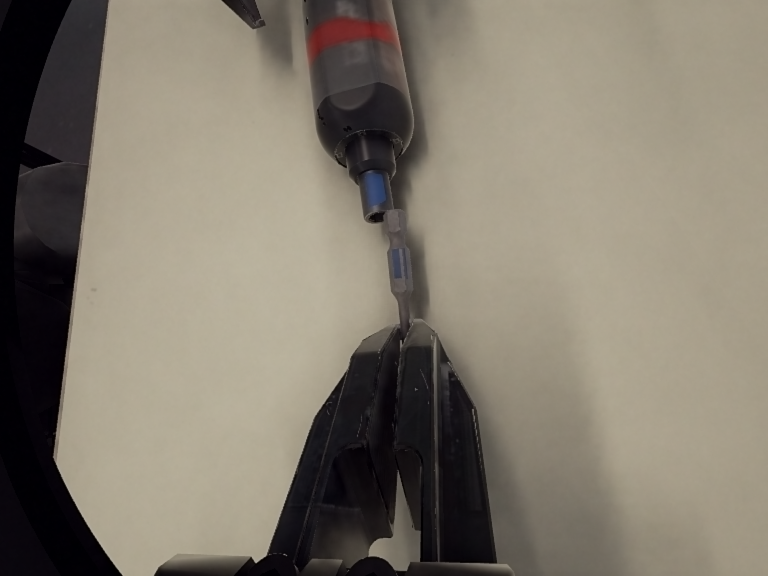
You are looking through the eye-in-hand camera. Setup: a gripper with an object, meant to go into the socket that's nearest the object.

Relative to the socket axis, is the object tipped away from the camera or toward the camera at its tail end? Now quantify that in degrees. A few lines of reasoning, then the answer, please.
If it were straight, the object would be seen about 66° from end-on
It's seen about 77° from end-on
Its tail end leans 77 - 66 = 11° away from the camera, so its leading end points toward the camera
Answer: Away, 11°

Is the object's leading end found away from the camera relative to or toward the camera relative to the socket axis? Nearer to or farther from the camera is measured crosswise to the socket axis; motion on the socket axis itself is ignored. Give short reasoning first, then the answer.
Leading end at (393, 211), socket at (379, 217)
Gap along the axis ≈ 0.8 mm
Pushed straight in, it lands at (393, 208)
Its miss has a component of 6.5 px toward the camera
Scale that way ≈ 1.29 px/mm
Offset = 6.5 / 1.29 = 5.0 mm
Answer: Toward

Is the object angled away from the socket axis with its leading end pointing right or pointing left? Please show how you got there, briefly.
Leading end at (393, 211)
30 mm back along its center line: (403, 305)
If it were straight, that would be at (409, 303)
The difference has a component of 5.5 px left
At about 3.27 px/mm, that's 5.5 / 3.27 = 1.7 mm
Its tail end leans asin(1.7 / 30) = 3° that way, so its leading end points right
Answer: Right

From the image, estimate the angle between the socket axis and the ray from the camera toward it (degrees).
66°

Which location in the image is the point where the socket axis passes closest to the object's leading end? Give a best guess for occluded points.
(379, 219)
